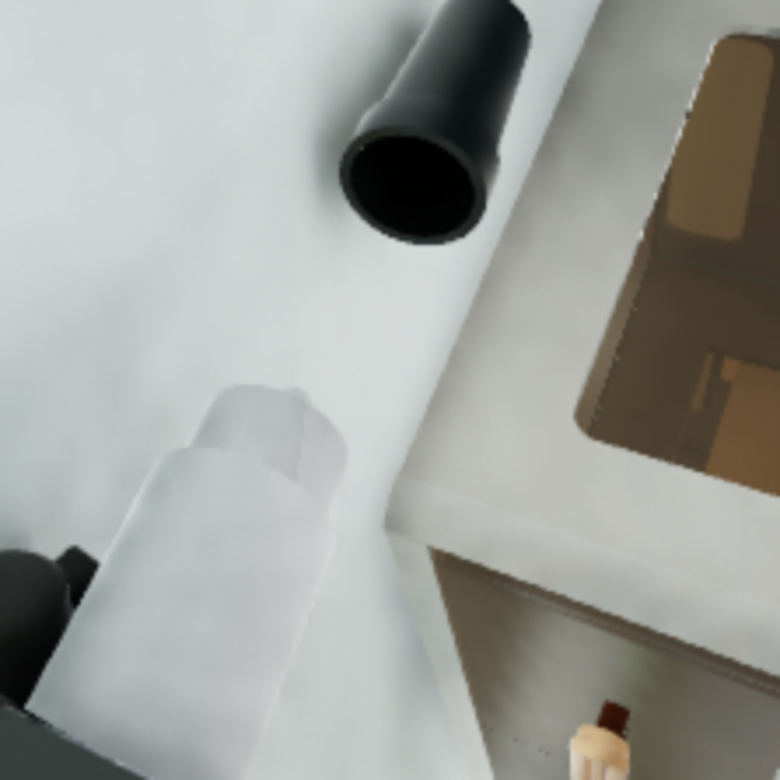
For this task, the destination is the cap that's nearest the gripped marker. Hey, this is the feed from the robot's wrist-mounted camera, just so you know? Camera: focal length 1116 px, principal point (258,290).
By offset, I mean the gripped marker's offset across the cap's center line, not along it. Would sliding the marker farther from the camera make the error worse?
No
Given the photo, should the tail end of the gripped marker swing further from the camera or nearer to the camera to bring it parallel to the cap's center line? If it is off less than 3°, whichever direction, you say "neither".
neither
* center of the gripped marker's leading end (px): (298,391)
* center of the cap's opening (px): (411,188)
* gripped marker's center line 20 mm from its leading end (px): (208,589)
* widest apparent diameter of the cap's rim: 129 px
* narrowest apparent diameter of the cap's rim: 95 px
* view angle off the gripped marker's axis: 54°
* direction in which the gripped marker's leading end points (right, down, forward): [0.36, -0.68, 0.64]
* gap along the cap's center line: 34.2 mm
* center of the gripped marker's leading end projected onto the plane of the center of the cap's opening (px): (410,153)
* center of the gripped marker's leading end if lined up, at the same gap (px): (303,426)
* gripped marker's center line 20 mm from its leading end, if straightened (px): (205,588)
